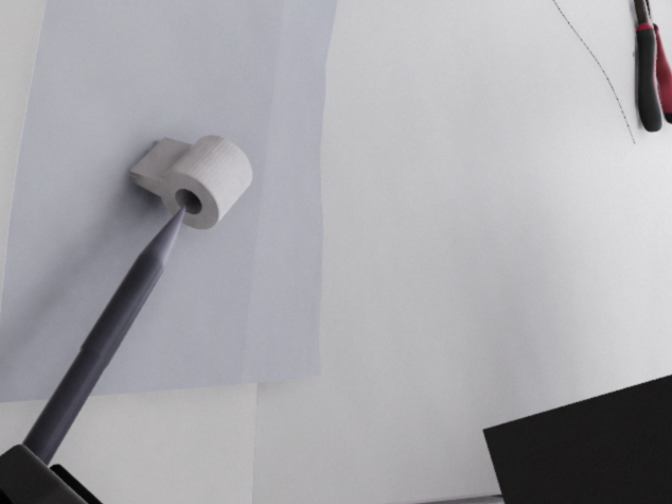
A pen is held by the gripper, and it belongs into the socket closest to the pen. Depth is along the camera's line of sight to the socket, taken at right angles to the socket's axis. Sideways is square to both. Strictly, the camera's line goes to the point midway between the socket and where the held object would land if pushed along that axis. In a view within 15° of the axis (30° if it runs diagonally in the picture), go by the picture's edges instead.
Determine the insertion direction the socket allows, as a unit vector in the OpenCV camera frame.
[0.55, -0.59, 0.59]
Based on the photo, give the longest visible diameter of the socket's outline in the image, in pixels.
32
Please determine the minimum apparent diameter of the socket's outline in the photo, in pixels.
19
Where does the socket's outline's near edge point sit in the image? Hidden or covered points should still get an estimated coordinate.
[195, 194]
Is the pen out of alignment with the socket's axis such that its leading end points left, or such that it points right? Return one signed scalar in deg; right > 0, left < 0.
-9
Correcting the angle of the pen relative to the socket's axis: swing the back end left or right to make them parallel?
left
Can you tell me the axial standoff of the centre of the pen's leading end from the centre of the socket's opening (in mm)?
1
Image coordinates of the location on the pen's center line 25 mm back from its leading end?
[151, 263]
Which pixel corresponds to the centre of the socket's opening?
[188, 201]
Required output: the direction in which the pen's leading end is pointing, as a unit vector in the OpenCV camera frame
[0.42, -0.66, 0.62]
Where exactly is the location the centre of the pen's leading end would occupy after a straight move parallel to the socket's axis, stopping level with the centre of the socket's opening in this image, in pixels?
[186, 204]
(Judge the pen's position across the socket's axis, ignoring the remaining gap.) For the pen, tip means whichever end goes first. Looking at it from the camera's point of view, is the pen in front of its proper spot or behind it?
behind
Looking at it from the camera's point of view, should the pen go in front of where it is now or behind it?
front
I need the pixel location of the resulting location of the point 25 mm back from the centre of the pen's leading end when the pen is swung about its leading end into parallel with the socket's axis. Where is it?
[140, 256]
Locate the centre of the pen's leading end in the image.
[185, 205]
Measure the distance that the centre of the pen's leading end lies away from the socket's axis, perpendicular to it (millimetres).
2
